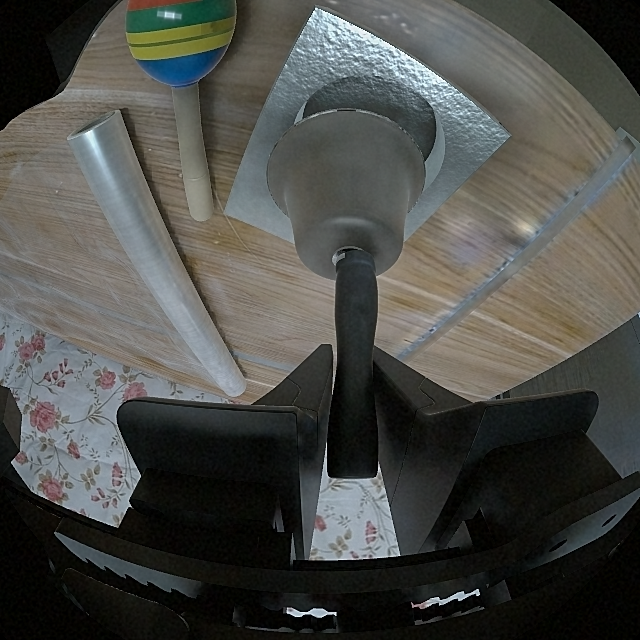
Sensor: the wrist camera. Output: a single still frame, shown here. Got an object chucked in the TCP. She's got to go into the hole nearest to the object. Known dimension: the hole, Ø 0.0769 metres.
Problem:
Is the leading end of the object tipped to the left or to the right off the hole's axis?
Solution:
Left
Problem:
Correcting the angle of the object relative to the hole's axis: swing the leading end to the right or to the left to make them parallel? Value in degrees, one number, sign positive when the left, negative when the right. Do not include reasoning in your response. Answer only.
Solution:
-7
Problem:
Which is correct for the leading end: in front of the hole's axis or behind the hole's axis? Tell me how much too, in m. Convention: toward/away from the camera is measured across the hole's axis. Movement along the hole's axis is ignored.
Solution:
0.0114 m behind
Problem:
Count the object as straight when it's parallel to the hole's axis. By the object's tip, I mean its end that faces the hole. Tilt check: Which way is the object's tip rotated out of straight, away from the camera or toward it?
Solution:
The tip is rotated 5° toward the camera.
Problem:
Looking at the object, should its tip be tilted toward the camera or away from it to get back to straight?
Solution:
away
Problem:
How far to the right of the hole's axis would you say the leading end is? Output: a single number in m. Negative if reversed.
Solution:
-0.0087
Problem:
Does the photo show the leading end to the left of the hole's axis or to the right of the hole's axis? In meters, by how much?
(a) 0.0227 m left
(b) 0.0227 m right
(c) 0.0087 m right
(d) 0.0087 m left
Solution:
d
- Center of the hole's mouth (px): [368, 148]
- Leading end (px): [346, 179]
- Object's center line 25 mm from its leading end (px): [348, 213]
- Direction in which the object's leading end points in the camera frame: [0.03, -0.88, 0.48]
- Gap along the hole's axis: 0.0150 m
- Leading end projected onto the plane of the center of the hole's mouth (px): [348, 165]
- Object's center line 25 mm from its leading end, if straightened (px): [341, 208]
